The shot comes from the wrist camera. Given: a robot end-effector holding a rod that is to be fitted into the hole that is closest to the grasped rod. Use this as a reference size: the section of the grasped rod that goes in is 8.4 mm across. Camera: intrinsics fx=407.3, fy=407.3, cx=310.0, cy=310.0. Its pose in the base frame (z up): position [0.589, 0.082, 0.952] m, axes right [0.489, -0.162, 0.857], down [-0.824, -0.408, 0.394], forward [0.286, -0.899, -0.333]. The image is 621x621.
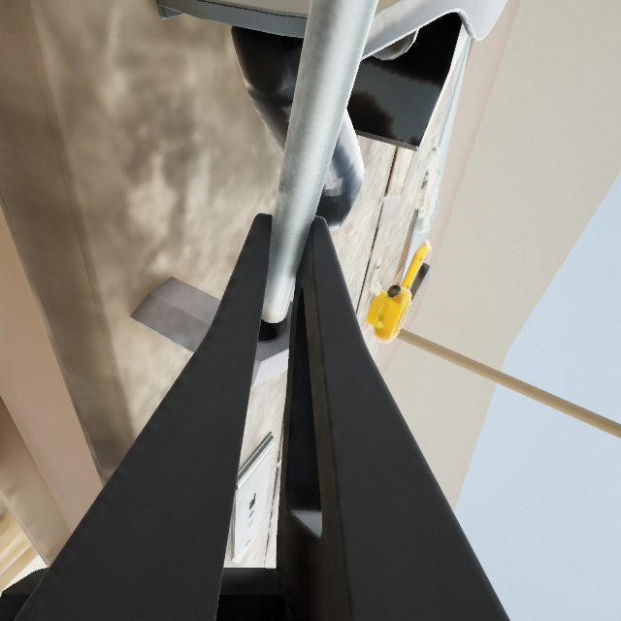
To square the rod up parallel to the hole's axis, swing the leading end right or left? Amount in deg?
Left, 2°
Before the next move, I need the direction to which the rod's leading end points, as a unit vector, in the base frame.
[-0.29, -0.92, -0.24]
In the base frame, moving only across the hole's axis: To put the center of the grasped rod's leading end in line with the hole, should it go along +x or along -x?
-x
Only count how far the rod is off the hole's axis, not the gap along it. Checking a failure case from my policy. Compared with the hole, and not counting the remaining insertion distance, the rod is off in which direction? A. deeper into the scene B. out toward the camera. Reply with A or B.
A
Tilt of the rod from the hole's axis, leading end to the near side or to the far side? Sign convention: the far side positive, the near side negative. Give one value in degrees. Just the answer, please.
-3
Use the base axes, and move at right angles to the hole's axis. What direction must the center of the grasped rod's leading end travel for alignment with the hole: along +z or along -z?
-z
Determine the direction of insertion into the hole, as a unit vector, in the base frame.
[-0.25, -0.92, -0.29]
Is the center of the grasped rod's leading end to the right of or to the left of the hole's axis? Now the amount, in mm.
Right, 2 mm
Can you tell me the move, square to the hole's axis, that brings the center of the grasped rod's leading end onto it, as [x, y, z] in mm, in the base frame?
[-2.2, 0.9, -1.0]
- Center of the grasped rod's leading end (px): (271, 311)
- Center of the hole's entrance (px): (262, 320)
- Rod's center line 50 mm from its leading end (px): (305, 171)
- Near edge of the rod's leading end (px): (268, 324)
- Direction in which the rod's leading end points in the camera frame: [-0.20, 0.52, 0.83]
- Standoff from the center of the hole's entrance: 3 mm
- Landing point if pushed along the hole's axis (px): (270, 317)
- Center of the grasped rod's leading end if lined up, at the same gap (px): (264, 315)
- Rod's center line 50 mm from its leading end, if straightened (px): (311, 184)
